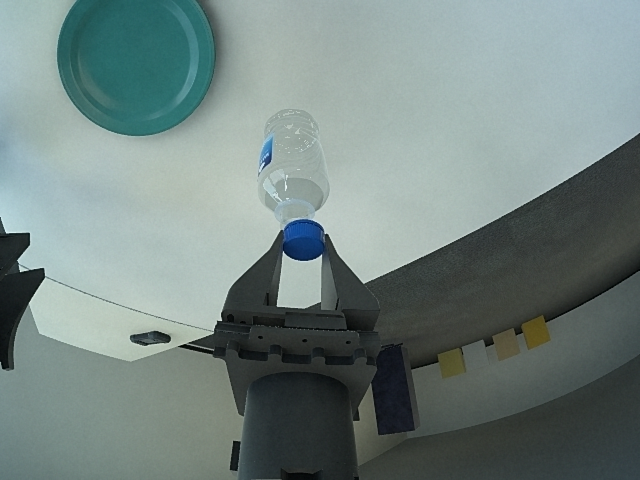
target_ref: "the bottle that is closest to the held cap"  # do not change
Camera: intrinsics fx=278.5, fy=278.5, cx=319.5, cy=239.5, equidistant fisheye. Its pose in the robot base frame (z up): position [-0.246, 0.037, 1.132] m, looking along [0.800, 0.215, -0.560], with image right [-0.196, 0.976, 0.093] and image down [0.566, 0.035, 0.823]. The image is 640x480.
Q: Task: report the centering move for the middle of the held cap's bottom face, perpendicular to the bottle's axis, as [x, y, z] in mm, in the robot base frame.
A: [3.6, -5.2, 0.0]

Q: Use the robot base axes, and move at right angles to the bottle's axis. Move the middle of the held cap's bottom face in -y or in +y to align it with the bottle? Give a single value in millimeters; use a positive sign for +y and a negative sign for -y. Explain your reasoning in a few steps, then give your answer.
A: Move right ≈ -5.8 mm, along [-0.18, 0.98, 0.00]
Move away from the camera ≈ 2.6 mm, along [0.98, 0.18, 0.00]
y: -5.8 × 0.98 + 2.6 × 0.18 = -5.2 mm
So: -5.2

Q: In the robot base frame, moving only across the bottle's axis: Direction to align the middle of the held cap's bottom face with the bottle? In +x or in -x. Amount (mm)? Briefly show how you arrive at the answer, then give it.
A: Move right ≈ -5.8 mm, along [-0.18, 0.98, 0.00]
Move away from the camera ≈ 2.6 mm, along [0.98, 0.18, 0.00]
x: -5.8 × -0.18 + 2.6 × 0.98 = 3.6 mm
So: +x, 3.6 mm

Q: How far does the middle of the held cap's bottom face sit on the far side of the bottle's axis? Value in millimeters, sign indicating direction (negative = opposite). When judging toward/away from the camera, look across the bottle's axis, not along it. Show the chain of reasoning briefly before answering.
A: Leading end at [303, 233], bottle at [295, 226]
Gap along the axis ≈ 8.6 mm
Pushed straight on, it lands at [303, 223]
Its miss has a component of 2.1 px toward the camera
Scale that way ≈ 0.81 px/mm
Offset = 2.1 / 0.81 = 2.6 mm
So: -2.6

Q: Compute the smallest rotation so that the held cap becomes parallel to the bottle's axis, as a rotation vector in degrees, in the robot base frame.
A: [-5, 4, 0]

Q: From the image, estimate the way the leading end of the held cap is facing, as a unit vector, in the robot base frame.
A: [0.07, 0.08, -0.99]

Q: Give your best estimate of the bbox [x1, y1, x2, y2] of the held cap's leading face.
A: [283, 218, 324, 245]

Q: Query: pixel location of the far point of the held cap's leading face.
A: [304, 245]

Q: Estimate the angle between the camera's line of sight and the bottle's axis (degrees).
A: 53°

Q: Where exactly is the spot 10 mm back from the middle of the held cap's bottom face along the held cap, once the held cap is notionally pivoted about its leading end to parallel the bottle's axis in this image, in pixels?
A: [304, 244]

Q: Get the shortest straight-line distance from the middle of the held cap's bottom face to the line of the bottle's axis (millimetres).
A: 6.4 mm
